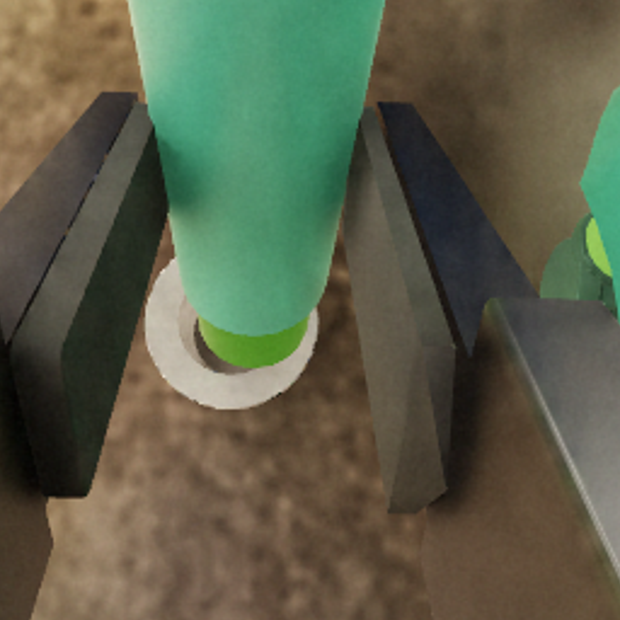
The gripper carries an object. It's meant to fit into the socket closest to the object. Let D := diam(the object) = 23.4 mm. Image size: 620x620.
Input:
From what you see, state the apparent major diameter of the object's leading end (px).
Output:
110

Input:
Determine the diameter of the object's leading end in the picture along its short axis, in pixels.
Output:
99

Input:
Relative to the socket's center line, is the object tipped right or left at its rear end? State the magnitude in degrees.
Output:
0°

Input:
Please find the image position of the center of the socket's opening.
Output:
(231, 320)

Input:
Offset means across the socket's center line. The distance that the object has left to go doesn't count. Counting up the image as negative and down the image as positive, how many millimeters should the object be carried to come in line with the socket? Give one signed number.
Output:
-2 mm

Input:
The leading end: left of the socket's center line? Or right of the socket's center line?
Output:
Right

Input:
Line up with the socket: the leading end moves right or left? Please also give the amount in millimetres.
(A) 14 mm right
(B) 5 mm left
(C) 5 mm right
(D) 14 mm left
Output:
B

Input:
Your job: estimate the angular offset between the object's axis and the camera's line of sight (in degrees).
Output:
25

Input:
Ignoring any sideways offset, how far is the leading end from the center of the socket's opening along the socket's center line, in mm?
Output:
Can't tell exactly from nearly end-on: roughly 26 to 41 mm. A side view would settle it.

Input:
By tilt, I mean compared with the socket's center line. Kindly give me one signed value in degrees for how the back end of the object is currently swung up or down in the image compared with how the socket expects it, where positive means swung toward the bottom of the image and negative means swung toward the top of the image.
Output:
-20°

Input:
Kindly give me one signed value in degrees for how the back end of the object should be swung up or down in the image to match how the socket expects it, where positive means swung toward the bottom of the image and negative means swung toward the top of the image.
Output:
+20°

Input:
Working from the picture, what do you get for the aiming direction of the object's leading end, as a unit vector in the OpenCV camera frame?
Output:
[-0.04, 0.52, 0.85]

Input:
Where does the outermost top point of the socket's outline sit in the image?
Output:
(232, 267)

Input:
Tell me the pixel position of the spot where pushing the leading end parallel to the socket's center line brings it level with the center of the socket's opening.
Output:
(253, 330)

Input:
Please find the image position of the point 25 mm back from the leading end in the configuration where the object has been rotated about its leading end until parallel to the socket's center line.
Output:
(253, 301)

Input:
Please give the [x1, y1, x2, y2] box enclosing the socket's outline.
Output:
[177, 267, 285, 375]

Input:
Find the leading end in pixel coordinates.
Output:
(253, 318)

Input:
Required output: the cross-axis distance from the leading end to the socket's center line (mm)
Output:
6
